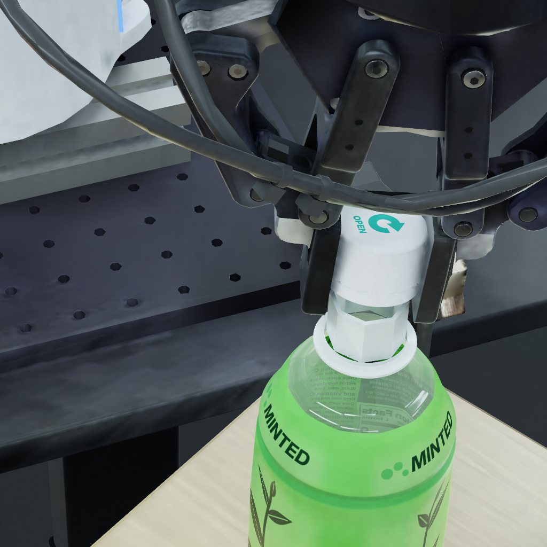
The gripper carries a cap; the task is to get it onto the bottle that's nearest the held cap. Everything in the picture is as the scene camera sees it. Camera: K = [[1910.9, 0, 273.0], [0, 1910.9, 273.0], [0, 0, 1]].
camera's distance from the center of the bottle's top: 58.7 cm
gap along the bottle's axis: 7.5 mm

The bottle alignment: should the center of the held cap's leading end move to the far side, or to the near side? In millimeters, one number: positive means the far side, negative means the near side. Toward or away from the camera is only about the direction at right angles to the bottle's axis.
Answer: -0.2
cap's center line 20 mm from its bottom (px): [380, 224]
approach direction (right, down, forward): [-0.03, 0.72, 0.69]
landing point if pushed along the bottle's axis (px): [369, 296]
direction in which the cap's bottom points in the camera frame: [-0.11, 0.80, 0.59]

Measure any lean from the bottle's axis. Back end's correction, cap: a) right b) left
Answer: b

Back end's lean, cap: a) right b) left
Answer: a
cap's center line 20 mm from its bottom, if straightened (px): [376, 230]

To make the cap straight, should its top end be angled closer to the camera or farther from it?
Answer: It should be angled closer to the camera.

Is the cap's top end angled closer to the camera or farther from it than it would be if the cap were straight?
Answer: It's angled farther from the camera.
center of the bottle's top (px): [369, 296]
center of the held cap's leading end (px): [371, 278]
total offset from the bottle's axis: 0.2 mm
